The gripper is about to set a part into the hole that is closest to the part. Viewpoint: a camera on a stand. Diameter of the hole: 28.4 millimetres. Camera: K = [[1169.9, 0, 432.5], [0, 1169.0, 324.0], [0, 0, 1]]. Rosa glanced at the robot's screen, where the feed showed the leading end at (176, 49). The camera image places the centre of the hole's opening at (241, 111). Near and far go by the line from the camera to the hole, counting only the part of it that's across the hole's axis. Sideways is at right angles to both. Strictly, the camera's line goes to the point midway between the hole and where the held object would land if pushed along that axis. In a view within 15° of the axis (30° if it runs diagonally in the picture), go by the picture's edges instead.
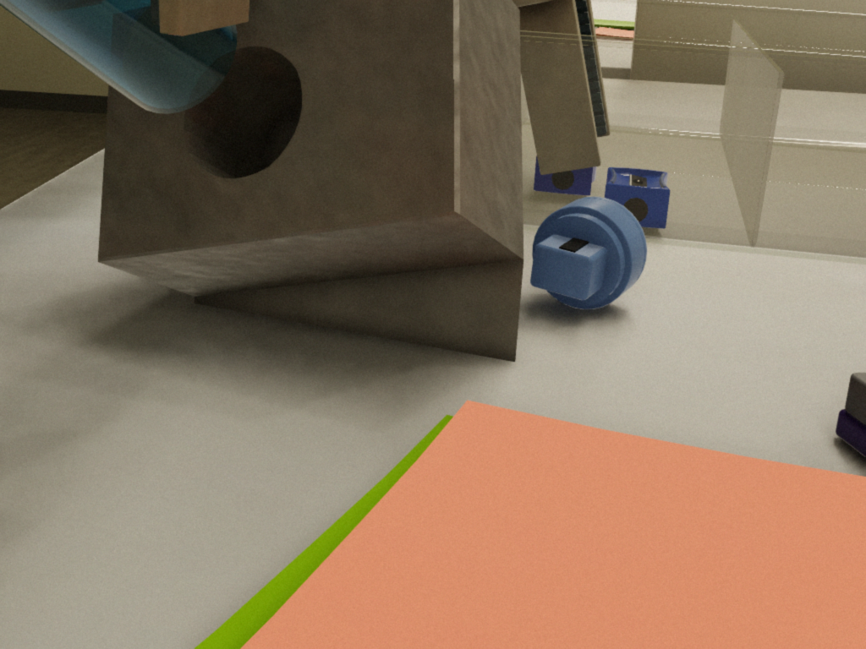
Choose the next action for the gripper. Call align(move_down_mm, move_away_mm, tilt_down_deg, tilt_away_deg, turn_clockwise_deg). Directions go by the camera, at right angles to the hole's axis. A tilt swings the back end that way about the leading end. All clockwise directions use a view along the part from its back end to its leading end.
align(3.2, -2.4, 3, 4, 0)
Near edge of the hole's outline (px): (289, 143)
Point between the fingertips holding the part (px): (128, 0)
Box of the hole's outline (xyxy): [183, 46, 302, 178]
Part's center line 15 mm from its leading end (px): (131, 14)
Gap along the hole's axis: 22.6 mm
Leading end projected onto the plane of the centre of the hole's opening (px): (242, 93)
